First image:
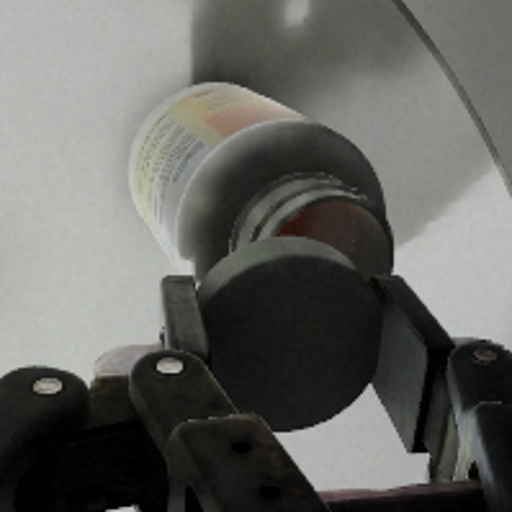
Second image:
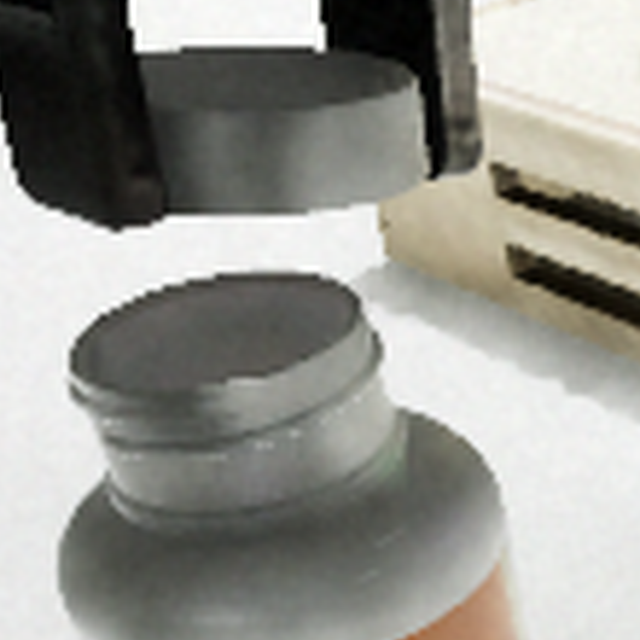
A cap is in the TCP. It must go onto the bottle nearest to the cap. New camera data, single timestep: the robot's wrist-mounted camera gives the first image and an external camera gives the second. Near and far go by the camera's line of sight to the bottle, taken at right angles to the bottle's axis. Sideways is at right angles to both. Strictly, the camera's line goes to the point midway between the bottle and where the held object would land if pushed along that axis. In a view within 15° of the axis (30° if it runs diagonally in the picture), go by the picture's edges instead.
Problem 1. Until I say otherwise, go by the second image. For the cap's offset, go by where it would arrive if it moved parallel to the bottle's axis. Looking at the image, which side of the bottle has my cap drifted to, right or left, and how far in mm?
Right, 10.1 mm
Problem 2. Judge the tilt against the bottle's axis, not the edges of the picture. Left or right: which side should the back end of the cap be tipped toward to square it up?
Left
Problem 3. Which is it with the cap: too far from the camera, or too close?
Too far from the camera, 13.7 mm.
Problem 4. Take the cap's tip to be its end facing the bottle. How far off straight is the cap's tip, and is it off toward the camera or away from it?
4.4°, toward the camera
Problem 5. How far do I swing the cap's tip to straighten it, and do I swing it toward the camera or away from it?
4.4°, away from the camera
